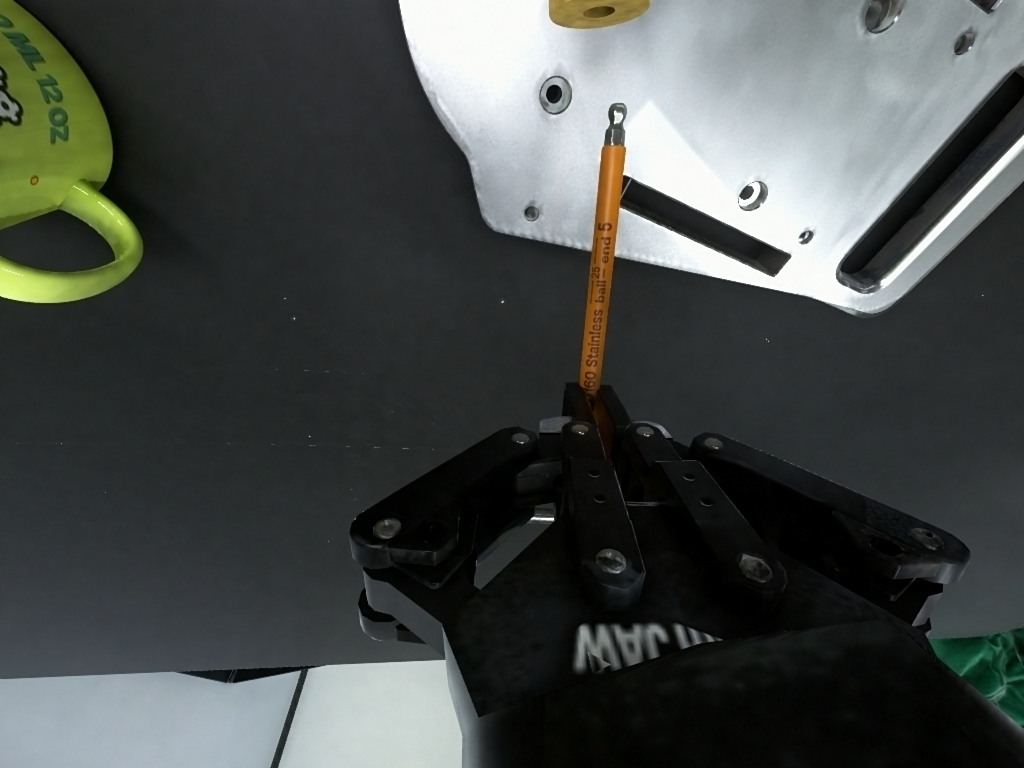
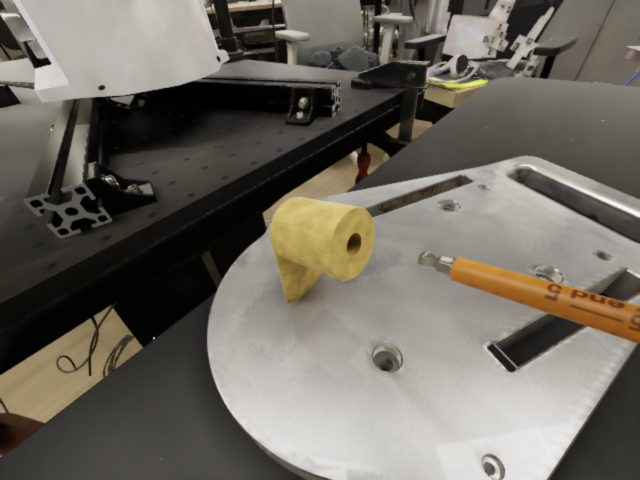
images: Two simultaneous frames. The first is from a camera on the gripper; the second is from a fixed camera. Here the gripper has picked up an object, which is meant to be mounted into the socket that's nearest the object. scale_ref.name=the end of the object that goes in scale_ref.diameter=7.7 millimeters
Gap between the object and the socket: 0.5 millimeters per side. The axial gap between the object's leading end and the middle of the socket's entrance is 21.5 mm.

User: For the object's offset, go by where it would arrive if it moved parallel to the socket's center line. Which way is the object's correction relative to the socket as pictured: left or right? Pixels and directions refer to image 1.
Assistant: Left

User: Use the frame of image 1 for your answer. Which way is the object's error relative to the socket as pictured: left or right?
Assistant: Right

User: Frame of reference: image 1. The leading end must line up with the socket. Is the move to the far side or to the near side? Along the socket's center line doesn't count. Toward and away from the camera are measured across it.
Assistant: Near side

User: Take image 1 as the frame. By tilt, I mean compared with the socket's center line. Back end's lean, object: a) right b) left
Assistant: b

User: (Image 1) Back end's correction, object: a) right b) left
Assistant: a

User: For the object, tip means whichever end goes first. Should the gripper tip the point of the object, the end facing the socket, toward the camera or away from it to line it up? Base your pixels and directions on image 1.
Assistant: Toward the camera

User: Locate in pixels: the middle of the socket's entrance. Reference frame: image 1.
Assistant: (598, 12)

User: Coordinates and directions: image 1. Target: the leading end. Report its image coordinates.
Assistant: (618, 103)

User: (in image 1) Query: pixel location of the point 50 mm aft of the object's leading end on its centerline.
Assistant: (601, 269)

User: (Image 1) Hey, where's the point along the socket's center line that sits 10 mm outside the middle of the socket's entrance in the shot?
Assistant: (598, 55)

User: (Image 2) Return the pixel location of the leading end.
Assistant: (420, 258)

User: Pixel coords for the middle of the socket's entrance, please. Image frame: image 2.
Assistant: (354, 244)

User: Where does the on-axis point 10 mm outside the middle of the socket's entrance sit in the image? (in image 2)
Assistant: (377, 251)

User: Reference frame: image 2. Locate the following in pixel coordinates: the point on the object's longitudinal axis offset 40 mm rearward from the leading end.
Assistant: (574, 305)

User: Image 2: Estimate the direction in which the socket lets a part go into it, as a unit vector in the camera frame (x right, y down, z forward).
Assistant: [-0.72, -0.21, 0.66]

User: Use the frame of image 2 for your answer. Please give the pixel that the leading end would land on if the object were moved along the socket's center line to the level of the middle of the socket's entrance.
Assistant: (367, 244)

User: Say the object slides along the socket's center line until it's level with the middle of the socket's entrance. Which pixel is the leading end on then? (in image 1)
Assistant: (621, 17)
